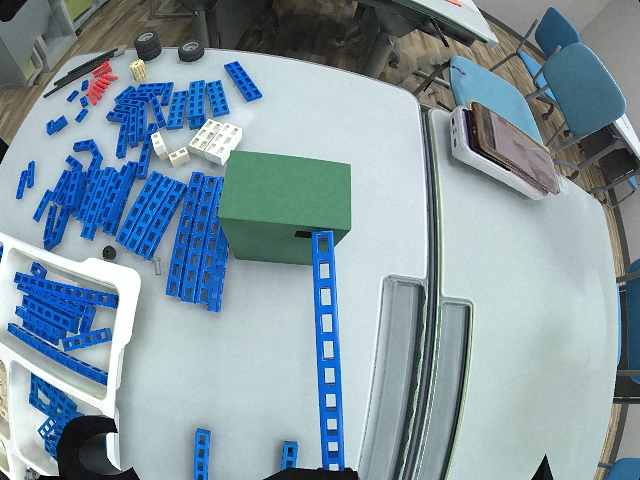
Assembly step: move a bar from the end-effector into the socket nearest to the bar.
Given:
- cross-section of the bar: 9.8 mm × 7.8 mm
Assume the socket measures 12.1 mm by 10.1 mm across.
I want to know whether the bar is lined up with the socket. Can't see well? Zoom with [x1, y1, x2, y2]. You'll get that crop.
[270, 200, 380, 310]
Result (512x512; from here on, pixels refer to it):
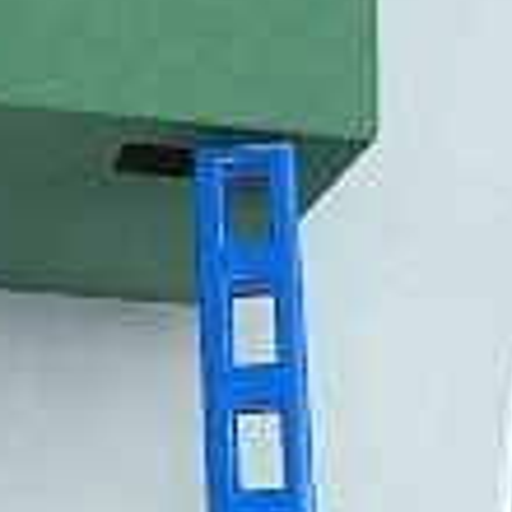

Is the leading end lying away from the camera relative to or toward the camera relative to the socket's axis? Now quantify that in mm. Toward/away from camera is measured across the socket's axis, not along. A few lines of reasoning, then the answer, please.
Leading end at [245, 157], socket at [175, 162]
Gap along the axis ≈ 0.9 mm
Pushed straight in, it lands at [245, 148]
Its miss has a component of 17.6 px toward the camera
Scale that way ≈ 3.15 px/mm
Offset = 17.6 / 3.15 = 5.6 mm
=> toward, 5.6 mm

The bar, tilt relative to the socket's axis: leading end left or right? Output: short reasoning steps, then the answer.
Leading end at [245, 157]
30 mm back along its center line: [260, 460]
If it were straight, that would be at [235, 460]
The difference has a component of 25.3 px right
At about 10.66 px/mm, that's 25.3 / 10.66 = 2.4 mm
Its rear end leans asin(2.4 / 30) = 5° that way, so its leading end points left
=> left

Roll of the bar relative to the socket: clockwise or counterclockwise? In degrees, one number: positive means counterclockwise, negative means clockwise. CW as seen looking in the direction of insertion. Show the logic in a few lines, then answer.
Across its leading end, its midline runs from [196, 160] to [294, 153]
Matched to the socket, that would run from [196, 156] to [292, 158]
So it's rolled about 15° counterclockwise
=> 15
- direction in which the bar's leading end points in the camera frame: [-0.05, -0.95, 0.30]
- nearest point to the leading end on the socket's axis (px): [175, 171]
